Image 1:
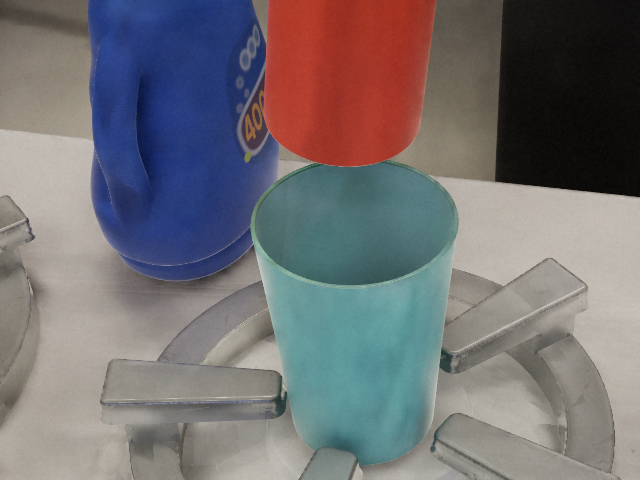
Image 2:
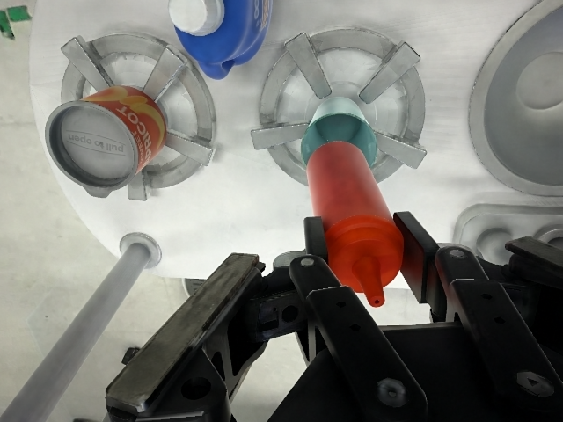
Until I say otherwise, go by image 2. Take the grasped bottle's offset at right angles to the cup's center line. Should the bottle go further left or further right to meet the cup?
right
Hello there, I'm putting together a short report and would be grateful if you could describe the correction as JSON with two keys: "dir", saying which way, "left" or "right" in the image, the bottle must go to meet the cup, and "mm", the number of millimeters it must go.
{"dir": "right", "mm": 1.8}
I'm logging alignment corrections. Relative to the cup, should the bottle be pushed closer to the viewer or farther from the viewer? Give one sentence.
It should be pushed closer to the viewer.
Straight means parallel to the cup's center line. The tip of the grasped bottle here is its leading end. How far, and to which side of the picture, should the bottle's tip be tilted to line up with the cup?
6.4° to the right
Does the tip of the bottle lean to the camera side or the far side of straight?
It leans to the camera side, by 2.2°.
